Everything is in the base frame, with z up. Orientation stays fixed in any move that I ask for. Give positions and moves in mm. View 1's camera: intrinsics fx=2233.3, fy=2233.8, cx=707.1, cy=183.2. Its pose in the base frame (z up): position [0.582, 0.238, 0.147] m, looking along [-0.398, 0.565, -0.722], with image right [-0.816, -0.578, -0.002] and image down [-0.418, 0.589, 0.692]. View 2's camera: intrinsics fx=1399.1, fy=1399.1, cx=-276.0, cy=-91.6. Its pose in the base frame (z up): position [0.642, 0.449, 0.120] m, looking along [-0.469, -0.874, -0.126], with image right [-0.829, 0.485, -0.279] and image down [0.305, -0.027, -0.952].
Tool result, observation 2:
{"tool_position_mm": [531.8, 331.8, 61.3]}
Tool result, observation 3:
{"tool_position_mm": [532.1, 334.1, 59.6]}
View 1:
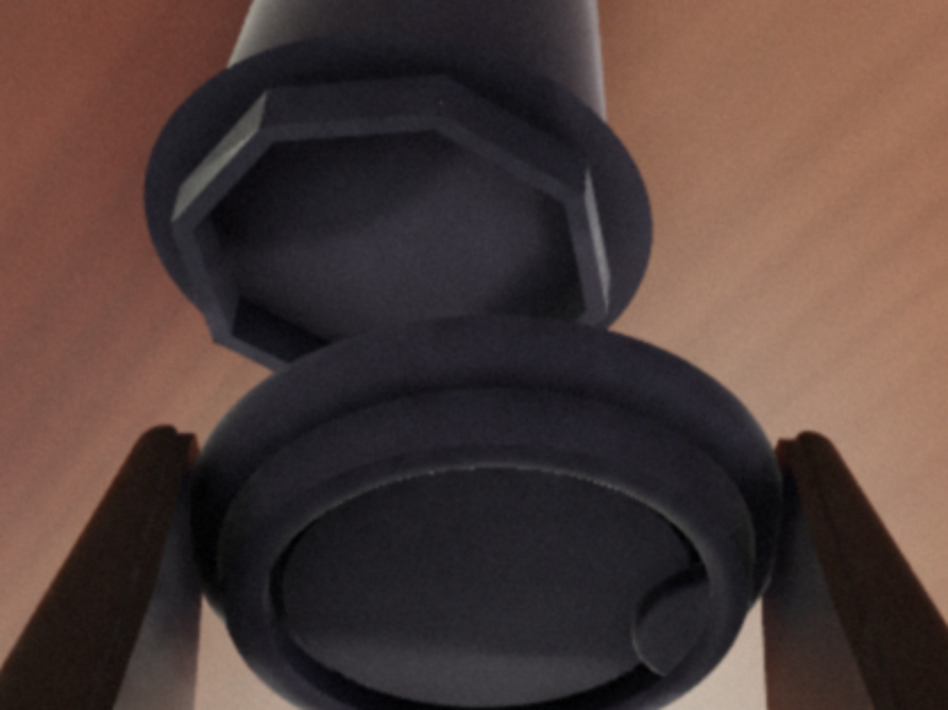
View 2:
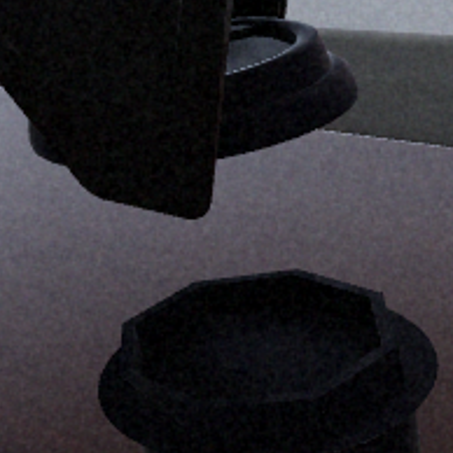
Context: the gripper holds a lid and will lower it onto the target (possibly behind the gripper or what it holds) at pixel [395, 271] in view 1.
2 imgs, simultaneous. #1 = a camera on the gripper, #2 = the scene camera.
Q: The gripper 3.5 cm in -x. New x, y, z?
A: [497.1, 334.1, 59.6]
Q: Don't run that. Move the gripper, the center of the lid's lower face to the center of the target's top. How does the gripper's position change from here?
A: [5.4, 6.6, -22.7]
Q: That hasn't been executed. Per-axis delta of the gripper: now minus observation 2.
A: [0.3, 2.3, -1.7]
